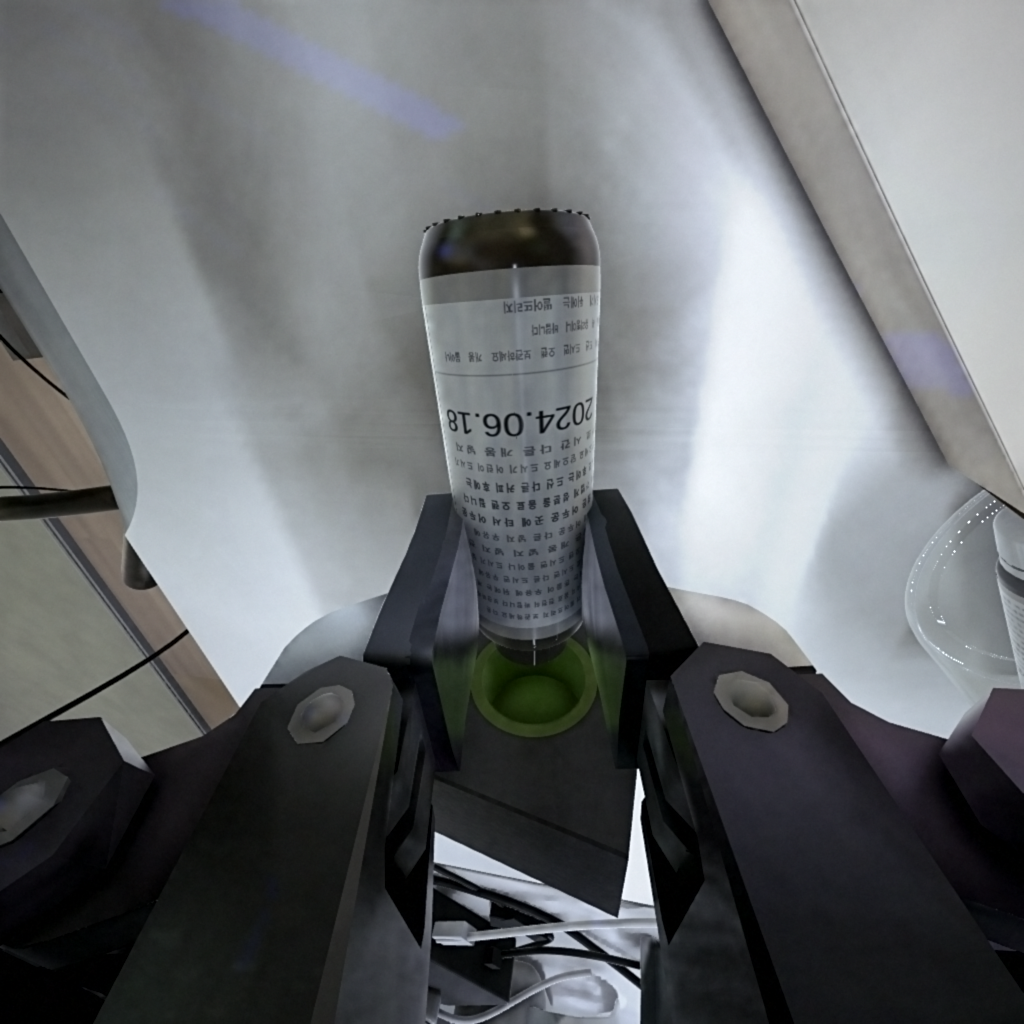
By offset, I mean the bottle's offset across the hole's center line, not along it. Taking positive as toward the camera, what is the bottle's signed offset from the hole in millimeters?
+3 mm
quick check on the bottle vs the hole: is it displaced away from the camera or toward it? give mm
toward the camera, 3 mm
